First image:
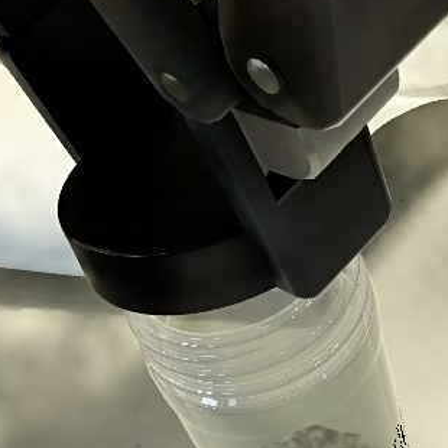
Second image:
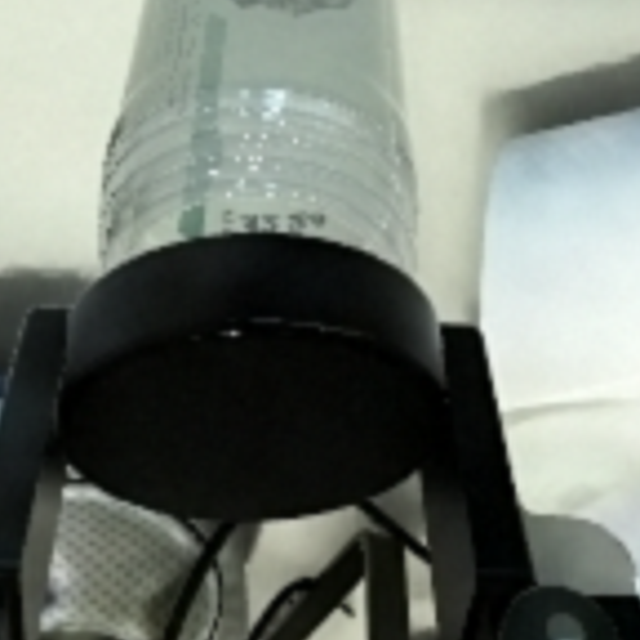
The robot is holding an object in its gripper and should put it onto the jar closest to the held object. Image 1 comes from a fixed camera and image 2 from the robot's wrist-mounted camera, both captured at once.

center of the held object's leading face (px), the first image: (215, 220)
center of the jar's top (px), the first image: (230, 255)
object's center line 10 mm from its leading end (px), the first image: (198, 172)
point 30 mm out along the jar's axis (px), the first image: (175, 118)
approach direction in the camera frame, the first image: [0.30, 0.61, 0.73]
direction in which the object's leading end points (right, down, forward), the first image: [0.29, 0.68, 0.67]
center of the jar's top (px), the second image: (254, 294)
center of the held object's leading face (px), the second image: (253, 345)
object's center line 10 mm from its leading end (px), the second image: (253, 415)
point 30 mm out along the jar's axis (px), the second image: (241, 498)
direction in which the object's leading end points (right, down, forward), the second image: [-0.05, -0.68, 0.73]
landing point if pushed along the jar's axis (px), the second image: (256, 293)
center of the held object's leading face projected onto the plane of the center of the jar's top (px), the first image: (229, 255)
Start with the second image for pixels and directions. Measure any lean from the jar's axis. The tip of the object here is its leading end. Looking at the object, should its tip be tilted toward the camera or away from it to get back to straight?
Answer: away
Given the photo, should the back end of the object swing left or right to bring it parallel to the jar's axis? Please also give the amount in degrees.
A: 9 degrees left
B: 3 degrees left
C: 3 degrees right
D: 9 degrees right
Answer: B
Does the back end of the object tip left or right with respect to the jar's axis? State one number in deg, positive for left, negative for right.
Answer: -3
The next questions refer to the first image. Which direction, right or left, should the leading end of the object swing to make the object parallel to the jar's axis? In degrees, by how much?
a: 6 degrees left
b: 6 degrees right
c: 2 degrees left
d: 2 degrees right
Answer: d
